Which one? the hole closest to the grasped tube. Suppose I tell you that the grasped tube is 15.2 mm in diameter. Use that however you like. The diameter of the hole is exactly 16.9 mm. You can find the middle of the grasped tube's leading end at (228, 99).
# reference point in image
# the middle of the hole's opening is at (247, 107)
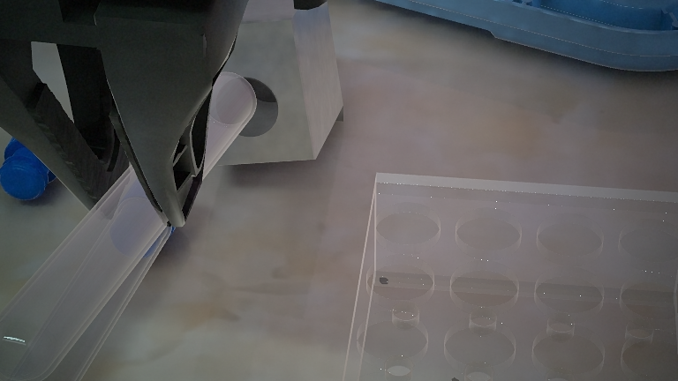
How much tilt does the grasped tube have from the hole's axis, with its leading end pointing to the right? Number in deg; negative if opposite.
0

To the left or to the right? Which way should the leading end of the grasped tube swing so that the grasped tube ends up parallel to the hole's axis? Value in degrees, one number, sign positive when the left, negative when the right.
0

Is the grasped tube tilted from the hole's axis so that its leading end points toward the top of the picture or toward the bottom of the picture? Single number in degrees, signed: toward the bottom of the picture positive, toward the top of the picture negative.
+3

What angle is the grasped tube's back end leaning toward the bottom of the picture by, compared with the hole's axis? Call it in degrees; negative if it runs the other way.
-3

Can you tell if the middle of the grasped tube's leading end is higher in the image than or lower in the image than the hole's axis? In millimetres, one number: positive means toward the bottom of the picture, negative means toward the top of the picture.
-4.9
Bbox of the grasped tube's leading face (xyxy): [199, 71, 256, 127]
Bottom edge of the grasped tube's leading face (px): (228, 127)
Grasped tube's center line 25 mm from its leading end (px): (202, 131)
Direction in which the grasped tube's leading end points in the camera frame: [0.19, -0.36, 0.91]
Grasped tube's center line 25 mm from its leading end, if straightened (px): (202, 136)
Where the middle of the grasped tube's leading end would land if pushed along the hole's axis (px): (235, 89)
